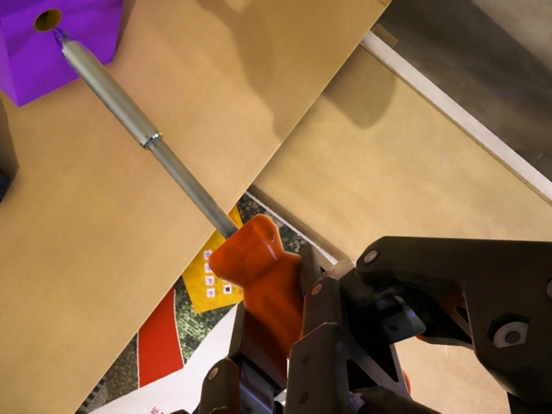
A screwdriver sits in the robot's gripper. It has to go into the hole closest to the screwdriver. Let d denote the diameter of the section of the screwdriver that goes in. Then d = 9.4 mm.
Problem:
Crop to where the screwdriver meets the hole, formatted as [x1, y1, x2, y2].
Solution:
[0, 0, 120, 120]
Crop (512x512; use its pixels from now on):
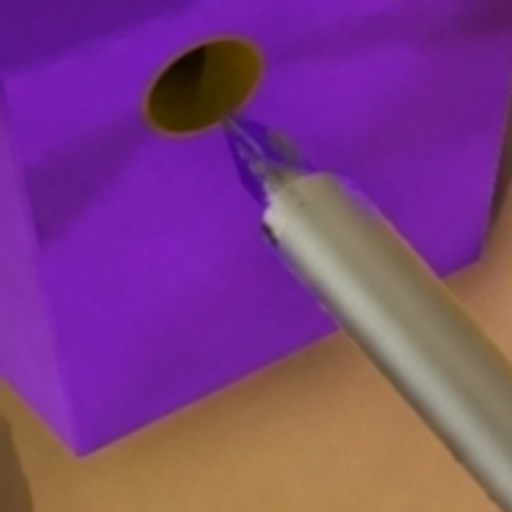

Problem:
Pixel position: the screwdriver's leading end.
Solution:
(225, 116)

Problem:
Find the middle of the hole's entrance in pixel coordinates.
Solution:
(204, 87)

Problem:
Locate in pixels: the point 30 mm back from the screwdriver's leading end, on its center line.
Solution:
(447, 372)

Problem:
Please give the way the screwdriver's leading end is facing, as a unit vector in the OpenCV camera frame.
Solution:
[-0.66, -0.75, 0.00]

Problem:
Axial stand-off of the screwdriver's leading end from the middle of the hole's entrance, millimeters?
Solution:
4.6 mm

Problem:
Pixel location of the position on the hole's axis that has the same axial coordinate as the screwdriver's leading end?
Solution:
(242, 129)

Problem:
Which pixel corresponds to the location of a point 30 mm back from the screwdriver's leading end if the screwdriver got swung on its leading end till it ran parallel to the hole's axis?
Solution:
(465, 384)

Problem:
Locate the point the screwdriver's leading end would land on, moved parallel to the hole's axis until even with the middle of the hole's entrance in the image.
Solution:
(186, 73)

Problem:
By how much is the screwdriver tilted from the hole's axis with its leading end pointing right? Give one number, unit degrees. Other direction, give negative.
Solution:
+1

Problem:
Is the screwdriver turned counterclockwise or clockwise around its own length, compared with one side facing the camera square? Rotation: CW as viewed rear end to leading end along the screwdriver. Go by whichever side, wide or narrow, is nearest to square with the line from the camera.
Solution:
Clockwise

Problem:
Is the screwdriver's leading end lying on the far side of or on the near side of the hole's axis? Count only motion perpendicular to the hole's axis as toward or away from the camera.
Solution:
Near side

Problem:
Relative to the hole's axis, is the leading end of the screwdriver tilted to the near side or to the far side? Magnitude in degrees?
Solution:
Far side, 8°

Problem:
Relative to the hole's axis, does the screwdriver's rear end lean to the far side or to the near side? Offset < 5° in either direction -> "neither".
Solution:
Near side
